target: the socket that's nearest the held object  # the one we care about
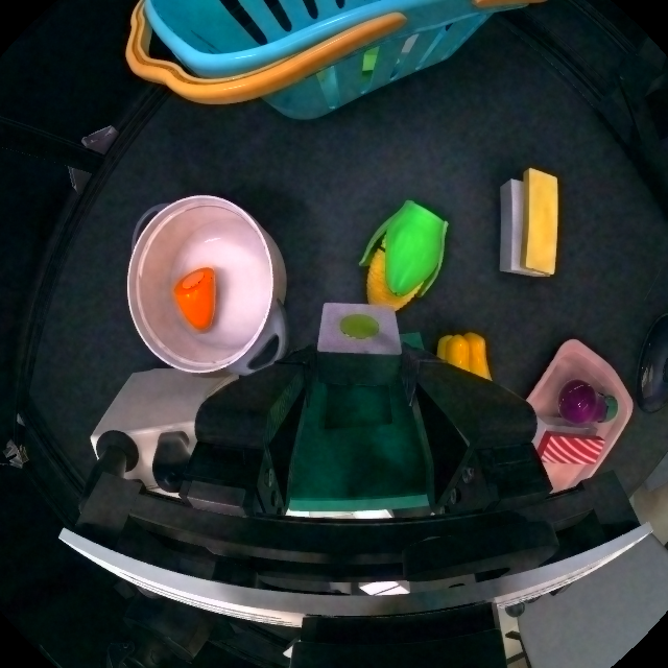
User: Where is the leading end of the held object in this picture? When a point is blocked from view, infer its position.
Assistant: (356, 358)
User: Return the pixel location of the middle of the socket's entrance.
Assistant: (355, 398)
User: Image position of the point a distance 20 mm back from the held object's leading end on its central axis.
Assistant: (359, 327)
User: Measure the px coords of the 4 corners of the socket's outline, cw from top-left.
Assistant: (323, 375), (387, 369), (393, 423), (317, 429)
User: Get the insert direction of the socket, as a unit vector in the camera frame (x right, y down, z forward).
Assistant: [0.18, 0.79, 0.59]
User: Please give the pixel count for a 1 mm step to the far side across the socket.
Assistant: 1.4
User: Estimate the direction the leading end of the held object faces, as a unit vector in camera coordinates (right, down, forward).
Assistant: [-0.01, 0.77, 0.64]
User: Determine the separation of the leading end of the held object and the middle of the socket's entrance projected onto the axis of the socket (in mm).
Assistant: 19 mm
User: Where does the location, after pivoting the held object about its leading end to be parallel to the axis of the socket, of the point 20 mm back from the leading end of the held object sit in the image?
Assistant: (351, 327)
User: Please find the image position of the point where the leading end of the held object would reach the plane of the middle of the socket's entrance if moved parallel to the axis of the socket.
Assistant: (361, 382)
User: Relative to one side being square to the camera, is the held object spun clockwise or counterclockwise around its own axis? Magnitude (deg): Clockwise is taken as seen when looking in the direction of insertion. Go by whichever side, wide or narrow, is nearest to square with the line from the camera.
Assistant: counterclockwise, 3°
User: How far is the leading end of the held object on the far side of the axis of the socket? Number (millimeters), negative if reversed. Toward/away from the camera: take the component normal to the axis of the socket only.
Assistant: 10
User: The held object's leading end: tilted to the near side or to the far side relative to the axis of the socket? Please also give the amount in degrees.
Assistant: far side, 4°
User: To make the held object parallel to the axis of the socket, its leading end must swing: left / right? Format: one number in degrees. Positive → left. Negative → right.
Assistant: -10
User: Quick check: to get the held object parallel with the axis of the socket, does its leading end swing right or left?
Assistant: right
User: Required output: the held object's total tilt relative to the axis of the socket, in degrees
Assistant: 11°
